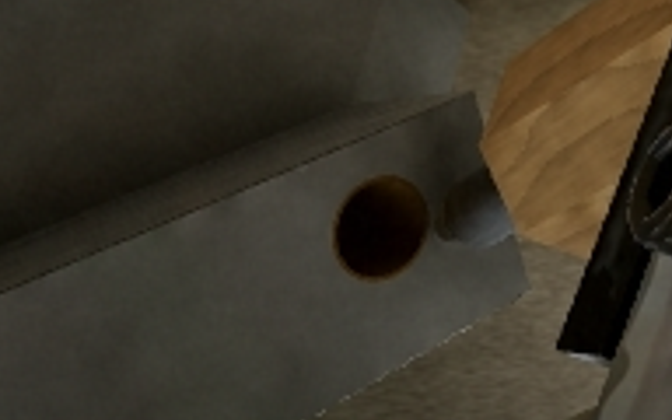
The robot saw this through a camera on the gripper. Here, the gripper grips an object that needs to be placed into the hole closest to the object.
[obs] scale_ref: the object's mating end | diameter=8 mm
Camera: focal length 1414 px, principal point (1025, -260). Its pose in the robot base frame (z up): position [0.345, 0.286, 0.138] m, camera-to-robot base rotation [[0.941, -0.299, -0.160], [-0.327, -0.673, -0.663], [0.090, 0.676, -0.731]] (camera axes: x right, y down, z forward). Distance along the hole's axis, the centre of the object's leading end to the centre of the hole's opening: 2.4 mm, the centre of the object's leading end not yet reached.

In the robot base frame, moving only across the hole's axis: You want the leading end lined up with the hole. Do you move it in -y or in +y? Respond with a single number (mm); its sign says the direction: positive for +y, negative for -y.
5.9
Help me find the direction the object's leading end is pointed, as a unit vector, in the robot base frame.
[-0.87, -0.46, -0.16]
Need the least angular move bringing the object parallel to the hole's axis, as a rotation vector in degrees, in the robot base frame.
[7, -9, -10]
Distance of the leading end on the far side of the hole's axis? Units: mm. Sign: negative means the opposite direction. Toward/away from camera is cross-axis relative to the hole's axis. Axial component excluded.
7.0
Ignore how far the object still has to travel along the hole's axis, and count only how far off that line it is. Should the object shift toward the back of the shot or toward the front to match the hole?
Toward the front
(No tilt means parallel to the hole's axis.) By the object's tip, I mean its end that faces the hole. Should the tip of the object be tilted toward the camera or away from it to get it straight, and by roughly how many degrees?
Toward the camera, 7°
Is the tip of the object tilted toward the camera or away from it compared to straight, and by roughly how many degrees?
Away from the camera, 7°
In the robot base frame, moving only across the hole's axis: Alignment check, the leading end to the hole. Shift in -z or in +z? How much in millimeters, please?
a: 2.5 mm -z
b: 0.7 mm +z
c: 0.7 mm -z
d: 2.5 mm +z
d
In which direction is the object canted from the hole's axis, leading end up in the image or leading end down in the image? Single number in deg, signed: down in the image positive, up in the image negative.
14
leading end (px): (452, 225)
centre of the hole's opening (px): (381, 228)
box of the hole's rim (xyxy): [336, 180, 424, 276]
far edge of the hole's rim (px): (424, 227)
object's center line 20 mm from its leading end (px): (540, 174)
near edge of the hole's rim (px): (337, 229)
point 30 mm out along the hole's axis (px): (544, 225)
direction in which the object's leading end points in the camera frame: [-0.69, 0.46, 0.56]
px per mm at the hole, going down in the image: 9.7
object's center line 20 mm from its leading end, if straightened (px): (559, 223)
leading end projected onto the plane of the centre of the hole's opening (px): (440, 225)
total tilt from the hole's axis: 16°
